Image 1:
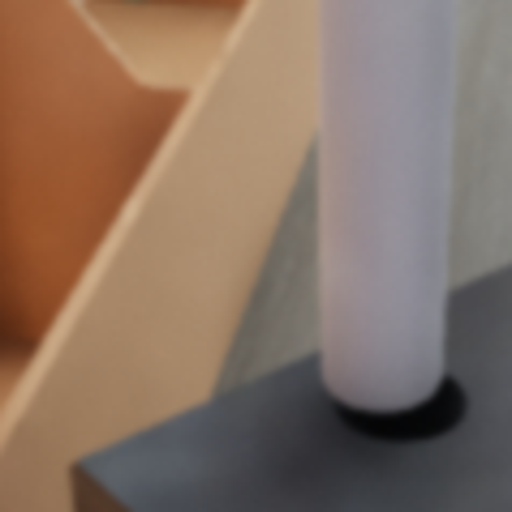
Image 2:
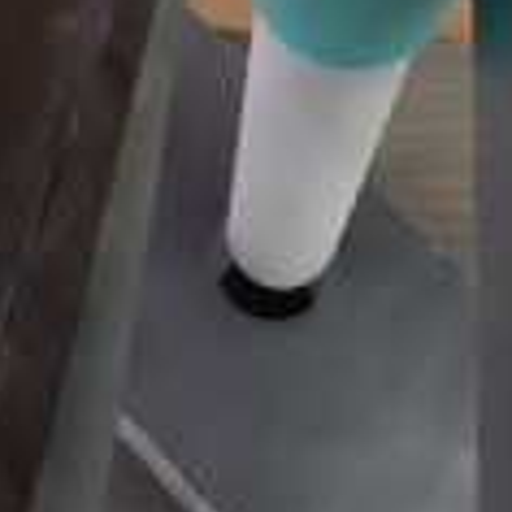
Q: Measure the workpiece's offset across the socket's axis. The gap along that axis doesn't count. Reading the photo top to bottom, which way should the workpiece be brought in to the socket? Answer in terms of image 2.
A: Toward the bottom

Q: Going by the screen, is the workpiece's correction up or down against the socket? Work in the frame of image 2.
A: The correction is down on the screen.

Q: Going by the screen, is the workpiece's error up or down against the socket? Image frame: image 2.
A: The error is up on the screen.
